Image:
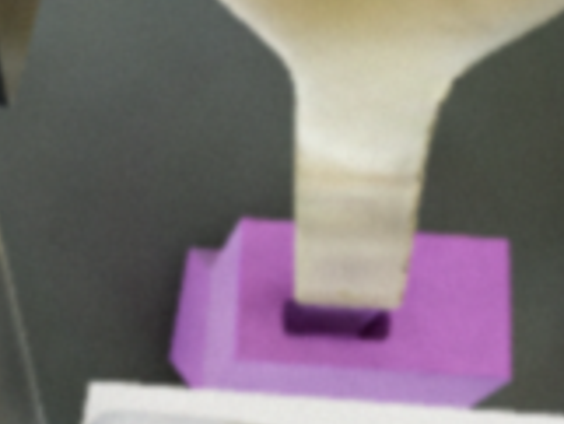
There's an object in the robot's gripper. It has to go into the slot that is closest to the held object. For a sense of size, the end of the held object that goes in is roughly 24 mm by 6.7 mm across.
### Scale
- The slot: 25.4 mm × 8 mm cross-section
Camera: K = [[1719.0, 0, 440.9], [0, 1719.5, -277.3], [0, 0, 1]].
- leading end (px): (348, 293)
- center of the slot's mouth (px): (336, 320)
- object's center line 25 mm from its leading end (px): (351, 273)
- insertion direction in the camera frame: [-0.27, 0.52, 0.81]
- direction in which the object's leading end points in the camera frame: [-0.08, 0.46, 0.88]
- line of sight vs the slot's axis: 18 deg
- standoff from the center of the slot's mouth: 0.9 cm
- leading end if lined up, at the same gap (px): (345, 311)
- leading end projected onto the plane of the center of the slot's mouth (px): (339, 302)

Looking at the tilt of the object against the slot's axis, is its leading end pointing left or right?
right

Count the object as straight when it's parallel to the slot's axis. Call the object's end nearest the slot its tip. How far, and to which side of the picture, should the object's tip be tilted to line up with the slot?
11° to the left

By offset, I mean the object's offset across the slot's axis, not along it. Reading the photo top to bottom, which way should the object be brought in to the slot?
Toward the bottom

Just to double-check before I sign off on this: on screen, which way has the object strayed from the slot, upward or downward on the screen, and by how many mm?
Upward, 4 mm

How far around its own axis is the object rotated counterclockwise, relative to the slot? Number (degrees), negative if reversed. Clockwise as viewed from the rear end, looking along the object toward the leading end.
-1

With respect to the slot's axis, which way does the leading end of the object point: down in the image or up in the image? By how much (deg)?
5 deg up

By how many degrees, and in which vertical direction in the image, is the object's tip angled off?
5° up
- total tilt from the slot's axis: 12 deg
